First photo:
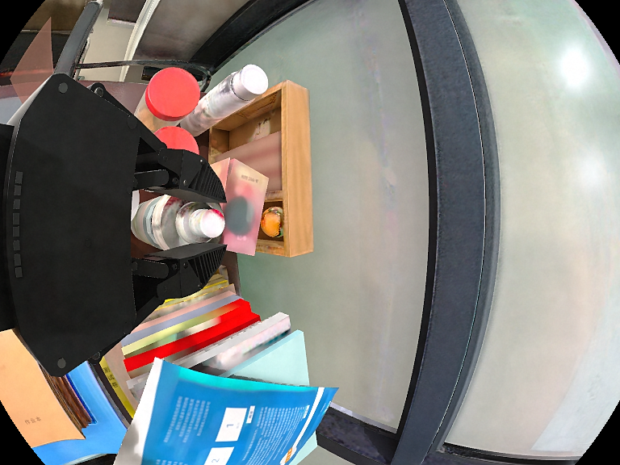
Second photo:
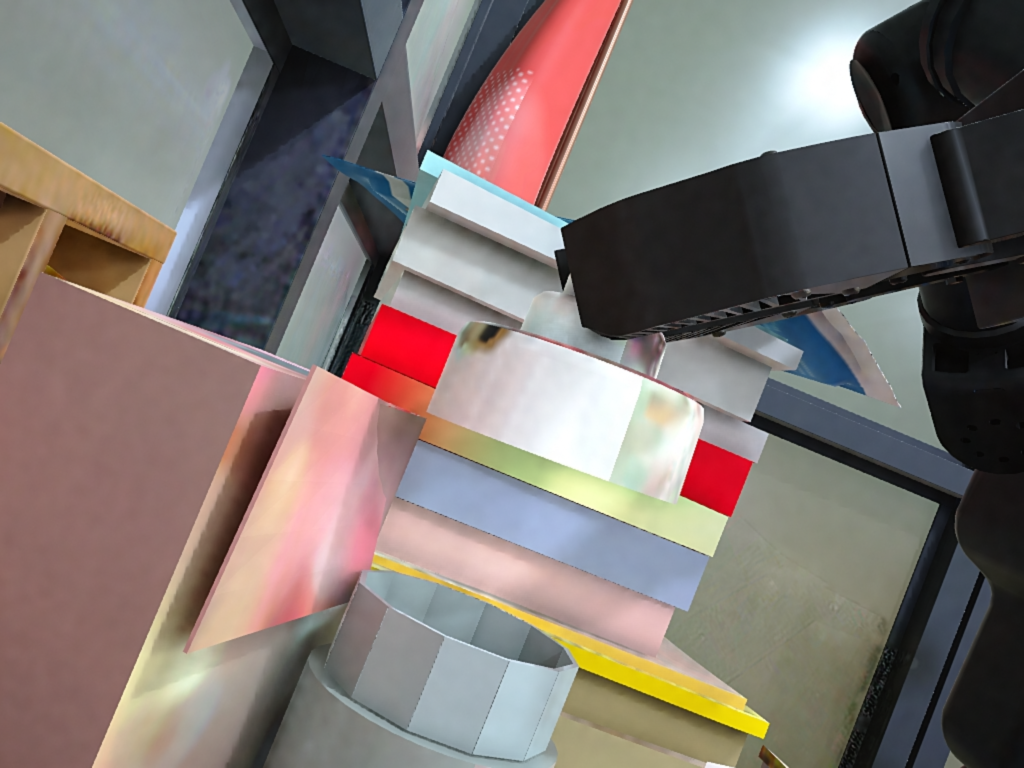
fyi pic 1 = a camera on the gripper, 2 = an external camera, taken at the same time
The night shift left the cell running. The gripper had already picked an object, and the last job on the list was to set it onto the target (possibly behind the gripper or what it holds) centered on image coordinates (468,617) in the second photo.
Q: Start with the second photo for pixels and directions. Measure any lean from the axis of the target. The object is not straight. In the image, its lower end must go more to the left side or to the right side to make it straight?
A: left
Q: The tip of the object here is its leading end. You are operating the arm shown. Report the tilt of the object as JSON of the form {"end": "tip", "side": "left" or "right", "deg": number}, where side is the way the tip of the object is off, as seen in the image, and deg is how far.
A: {"end": "tip", "side": "right", "deg": 2}
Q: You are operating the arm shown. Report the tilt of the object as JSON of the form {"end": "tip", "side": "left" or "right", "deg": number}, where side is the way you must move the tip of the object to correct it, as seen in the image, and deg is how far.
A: {"end": "tip", "side": "left", "deg": 2}
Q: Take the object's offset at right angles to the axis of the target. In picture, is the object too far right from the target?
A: Yes
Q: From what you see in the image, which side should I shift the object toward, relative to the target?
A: The left
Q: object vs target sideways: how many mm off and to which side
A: 4 mm, right
